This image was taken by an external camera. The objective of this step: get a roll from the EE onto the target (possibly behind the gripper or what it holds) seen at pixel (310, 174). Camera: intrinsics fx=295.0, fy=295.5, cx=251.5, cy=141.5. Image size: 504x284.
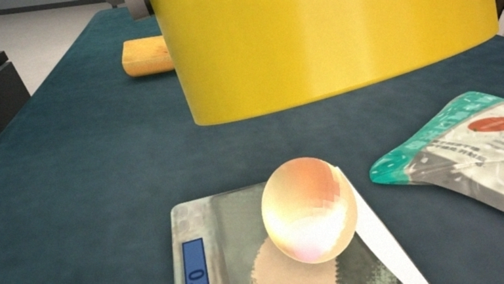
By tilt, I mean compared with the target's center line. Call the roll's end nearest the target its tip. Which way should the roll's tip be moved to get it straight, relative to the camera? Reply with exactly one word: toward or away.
away
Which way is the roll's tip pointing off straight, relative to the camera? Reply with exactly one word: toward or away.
toward
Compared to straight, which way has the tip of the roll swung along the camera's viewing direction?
Toward the camera
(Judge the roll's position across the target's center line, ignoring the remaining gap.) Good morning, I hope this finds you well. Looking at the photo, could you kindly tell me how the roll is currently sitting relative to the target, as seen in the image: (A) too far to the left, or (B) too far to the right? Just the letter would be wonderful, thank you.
B
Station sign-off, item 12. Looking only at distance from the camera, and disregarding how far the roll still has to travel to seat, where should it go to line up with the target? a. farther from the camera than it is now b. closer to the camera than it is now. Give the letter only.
a
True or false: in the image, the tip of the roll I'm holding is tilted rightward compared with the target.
True
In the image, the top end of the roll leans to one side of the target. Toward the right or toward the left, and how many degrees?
Toward the left, 19°
